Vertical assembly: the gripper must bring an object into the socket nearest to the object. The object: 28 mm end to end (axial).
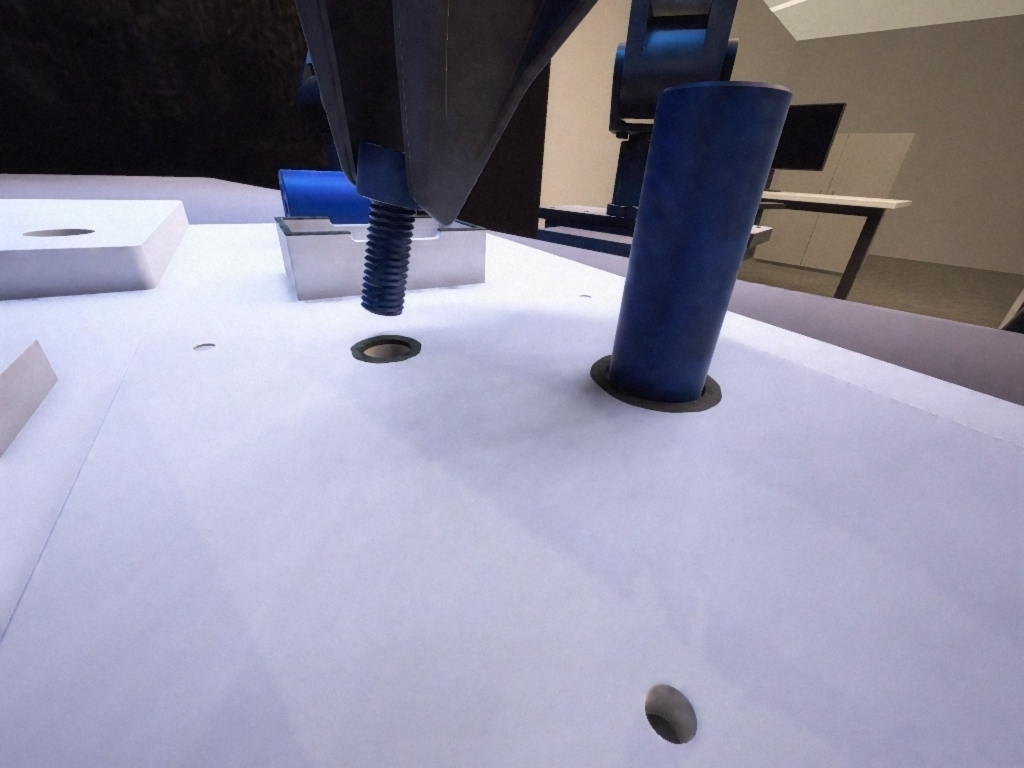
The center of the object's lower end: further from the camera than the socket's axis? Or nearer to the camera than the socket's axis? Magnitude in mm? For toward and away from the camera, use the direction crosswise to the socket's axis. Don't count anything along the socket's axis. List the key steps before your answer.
Lower end at (382,309), socket at (386,347)
Gap along the axis ≈ 5.5 mm
Pushed straight in, it lands at (384,335)
Its miss has a component of 12.8 px further from the camera
Scale that way ≈ 1.91 px/mm
Offset = 12.8 / 1.91 = 6.7 mm
Final answer: further, 6.7 mm
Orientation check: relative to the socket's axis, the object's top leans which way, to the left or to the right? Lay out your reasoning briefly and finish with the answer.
Lower end at (382,309)
20 mm back along its center line: (393,201)
If it were straight, that would be at (371,198)
The difference has a component of 22.4 px to the right
At about 5.94 px/mm, that's 22.4 / 5.94 = 3.8 mm
Its top leans asin(3.8 / 20) = 11° that way, so its lower end points to the left
Final answer: right
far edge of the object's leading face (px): (381,302)
